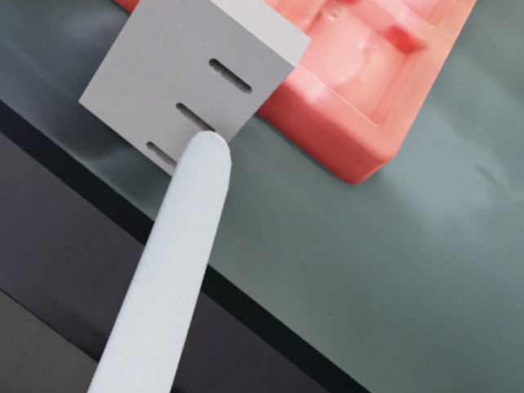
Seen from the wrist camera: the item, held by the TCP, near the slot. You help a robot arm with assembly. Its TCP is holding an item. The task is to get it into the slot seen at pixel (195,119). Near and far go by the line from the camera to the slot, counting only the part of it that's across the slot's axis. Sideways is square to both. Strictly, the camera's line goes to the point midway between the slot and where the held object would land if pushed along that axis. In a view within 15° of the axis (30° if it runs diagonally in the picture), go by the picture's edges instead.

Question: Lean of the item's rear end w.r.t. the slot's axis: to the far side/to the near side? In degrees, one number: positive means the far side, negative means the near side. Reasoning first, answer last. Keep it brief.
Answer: Leading end at (215, 135)
50 mm back along its center line: (186, 226)
If it were straight, that would be at (169, 204)
The difference has a component of 9.2 px to the far side
At about 2.34 px/mm, that's 9.2 / 2.34 = 3.9 mm
Its rear end leans asin(3.9 / 50) = 4° that way, so its leading end points to the near side
Answer: +4

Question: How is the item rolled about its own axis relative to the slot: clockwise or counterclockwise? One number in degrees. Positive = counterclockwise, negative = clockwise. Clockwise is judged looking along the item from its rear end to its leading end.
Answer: +1

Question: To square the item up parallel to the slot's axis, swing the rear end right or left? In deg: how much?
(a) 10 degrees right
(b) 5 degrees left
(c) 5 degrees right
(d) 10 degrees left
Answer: d

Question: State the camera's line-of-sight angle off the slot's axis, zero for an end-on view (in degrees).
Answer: 32 degrees

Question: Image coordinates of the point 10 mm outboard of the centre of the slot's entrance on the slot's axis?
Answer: (187, 130)

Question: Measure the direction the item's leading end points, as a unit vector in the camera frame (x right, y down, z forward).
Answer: [0.28, -0.62, 0.73]

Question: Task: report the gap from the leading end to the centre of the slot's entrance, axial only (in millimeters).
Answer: 5.5 mm

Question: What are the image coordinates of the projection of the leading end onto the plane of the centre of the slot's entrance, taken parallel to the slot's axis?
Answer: (220, 129)
